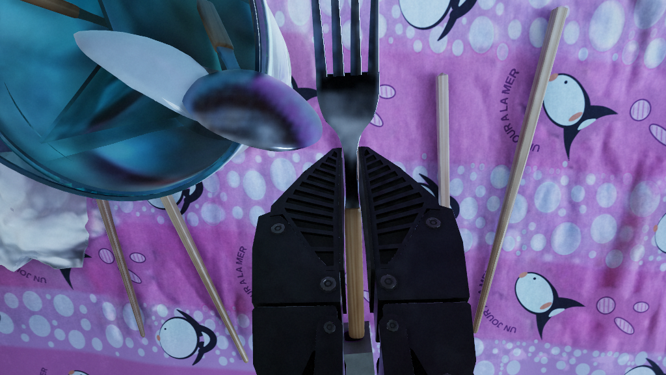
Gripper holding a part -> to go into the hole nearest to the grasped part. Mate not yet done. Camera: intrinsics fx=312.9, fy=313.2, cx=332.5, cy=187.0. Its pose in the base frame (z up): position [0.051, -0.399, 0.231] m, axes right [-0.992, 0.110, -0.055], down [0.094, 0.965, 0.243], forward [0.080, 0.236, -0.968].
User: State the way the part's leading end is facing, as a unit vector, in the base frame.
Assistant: [0.06, 0.95, -0.32]

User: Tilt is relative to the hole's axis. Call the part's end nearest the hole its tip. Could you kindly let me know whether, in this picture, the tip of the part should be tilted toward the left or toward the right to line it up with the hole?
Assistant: The tip should be tilted toward the right.

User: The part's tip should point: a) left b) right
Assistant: b

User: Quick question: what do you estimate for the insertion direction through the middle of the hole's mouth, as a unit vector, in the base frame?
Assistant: [0.00, 0.98, -0.22]

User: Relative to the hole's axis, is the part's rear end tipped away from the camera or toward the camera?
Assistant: Toward

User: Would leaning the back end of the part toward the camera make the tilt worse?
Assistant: Yes

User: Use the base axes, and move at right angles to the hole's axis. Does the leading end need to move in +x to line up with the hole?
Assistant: Yes

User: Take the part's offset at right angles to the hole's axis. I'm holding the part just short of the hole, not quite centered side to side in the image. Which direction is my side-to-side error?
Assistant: Rightward.

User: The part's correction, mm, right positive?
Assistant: -2.9 mm

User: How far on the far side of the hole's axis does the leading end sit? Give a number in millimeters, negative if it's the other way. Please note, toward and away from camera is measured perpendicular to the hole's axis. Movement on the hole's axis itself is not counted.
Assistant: -0.5
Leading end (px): (356, 335)
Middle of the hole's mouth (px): (352, 335)
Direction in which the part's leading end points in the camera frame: [0.06, 0.84, 0.54]
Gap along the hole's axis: 0.5 mm
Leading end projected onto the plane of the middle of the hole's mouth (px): (356, 336)
